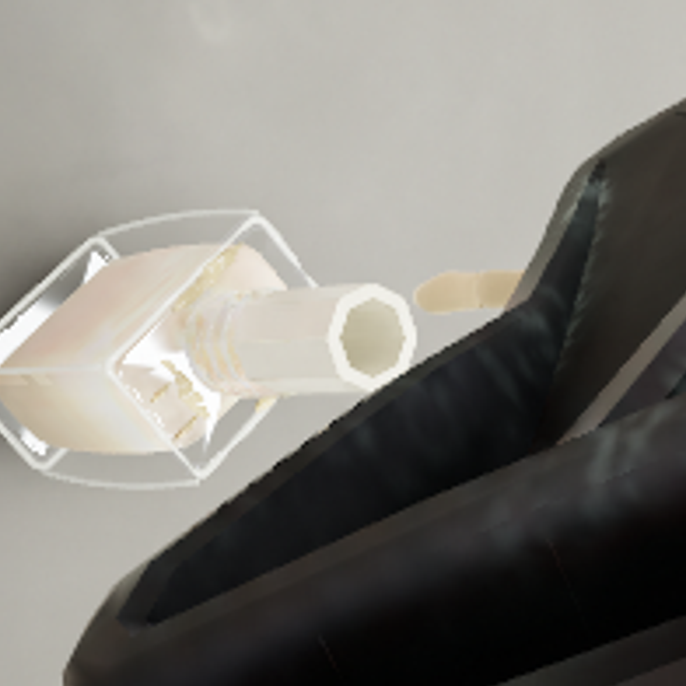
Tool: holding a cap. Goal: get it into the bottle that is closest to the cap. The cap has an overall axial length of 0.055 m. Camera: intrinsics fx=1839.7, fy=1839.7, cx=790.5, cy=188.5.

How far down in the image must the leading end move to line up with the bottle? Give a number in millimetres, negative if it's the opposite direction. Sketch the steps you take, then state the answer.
Leading end at (422, 294), bottle at (372, 337)
Gap along the axis ≈ 18.8 mm
Pushed straight in, it lands at (305, 302)
Its miss has a component of 38.8 px up in the image
Scale that way ≈ 9.85 px/mm
Offset = 38.8 / 9.85 = 3.9 mm
=> 3.9
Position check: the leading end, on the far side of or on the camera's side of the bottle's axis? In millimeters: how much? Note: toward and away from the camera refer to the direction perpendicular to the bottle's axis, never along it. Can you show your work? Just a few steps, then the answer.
Leading end at (422, 294), bottle at (372, 337)
Gap along the axis ≈ 18.8 mm
Pushed straight in, it lands at (305, 302)
Its miss has a component of 65.7 px towards the camera
Scale that way ≈ 8.29 px/mm
Offset = 65.7 / 8.29 = 7.9 mm
=> 7.9 mm to the camera's side
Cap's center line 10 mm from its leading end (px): (488, 289)
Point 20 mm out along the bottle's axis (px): (498, 332)
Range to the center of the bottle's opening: 19.5 cm
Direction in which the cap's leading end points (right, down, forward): [-0.73, 0.08, 0.68]
